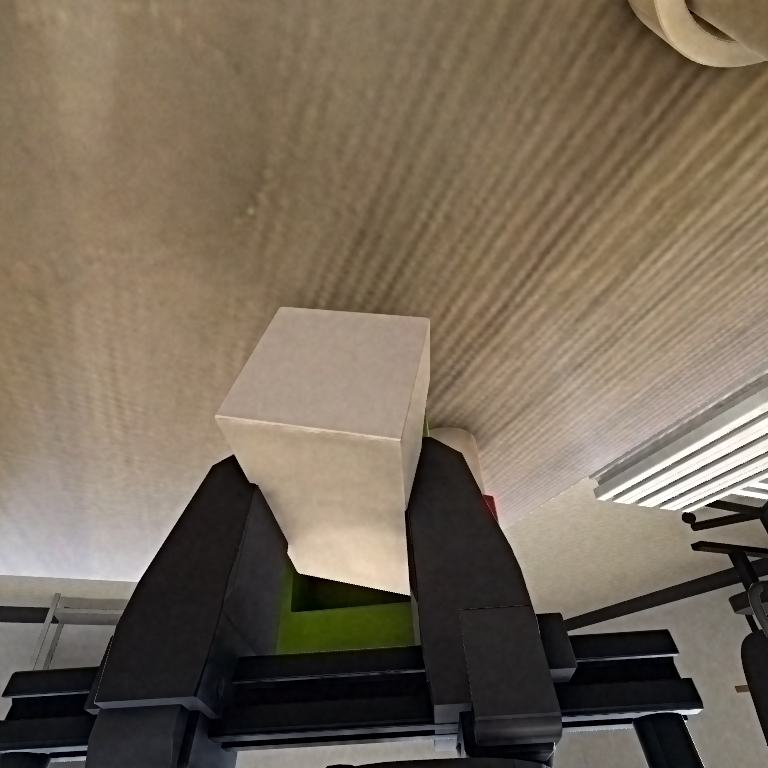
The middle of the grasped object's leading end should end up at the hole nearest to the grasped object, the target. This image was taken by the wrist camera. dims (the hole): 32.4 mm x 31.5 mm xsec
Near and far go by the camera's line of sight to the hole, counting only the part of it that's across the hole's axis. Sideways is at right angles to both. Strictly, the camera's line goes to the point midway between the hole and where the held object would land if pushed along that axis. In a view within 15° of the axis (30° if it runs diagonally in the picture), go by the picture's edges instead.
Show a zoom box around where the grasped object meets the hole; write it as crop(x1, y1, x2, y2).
crop(80, 180, 550, 650)
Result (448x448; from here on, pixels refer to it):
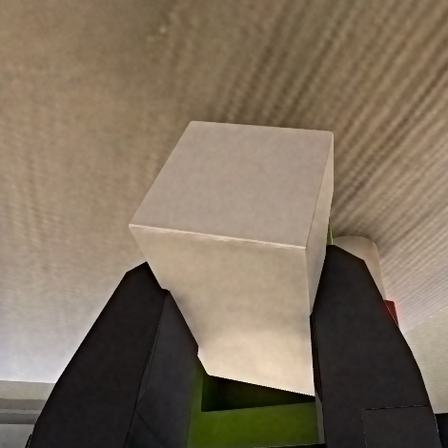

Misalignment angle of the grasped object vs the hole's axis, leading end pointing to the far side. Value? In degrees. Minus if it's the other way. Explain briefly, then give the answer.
Leading end at (274, 335)
50 mm back along its center line: (249, 220)
If it were straight, that would be at (226, 245)
The difference has a component of 11.7 px to the far side
At about 4.2 px/mm, that's 11.7 / 4.2 = 2.8 mm
Its tail end leans asin(2.8 / 50) = 3° that way, so its leading end points to the near side
=> -3

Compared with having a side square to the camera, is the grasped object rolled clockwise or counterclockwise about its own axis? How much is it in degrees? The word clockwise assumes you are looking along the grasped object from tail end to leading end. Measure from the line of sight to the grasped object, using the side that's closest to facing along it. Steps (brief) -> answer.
Across its leading end, its midline runs from (224, 326) to (326, 344)
Square to the camera, that would run from (222, 348) to (325, 323)
So it's rolled about 25° clockwise
=> 25 degrees clockwise

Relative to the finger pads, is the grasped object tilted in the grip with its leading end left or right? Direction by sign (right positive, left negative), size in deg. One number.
0

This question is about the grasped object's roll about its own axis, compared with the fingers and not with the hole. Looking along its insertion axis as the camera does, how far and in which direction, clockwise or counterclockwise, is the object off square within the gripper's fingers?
It's 15° clockwise off square in the fingers.

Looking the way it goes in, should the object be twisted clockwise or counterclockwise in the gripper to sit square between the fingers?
It should be twisted counterclockwise in the gripper.

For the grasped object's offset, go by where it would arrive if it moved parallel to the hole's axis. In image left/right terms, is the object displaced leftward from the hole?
No

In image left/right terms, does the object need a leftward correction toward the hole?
Yes

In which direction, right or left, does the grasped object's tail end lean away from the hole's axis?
right

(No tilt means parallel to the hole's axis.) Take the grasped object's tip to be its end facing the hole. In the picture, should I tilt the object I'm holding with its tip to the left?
No

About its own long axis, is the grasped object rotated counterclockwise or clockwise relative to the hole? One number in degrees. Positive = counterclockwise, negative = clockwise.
-15

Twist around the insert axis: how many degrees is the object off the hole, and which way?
15°, clockwise

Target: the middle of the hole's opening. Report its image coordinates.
(259, 347)

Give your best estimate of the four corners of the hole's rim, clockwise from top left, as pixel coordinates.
(208, 302), (310, 290), (320, 401), (200, 412)

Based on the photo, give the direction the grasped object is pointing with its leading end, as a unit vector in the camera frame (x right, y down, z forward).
[0.07, 0.69, 0.72]

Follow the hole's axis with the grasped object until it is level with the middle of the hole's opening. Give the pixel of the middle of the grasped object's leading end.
(277, 340)

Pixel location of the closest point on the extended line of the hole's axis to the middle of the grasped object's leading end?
(256, 342)
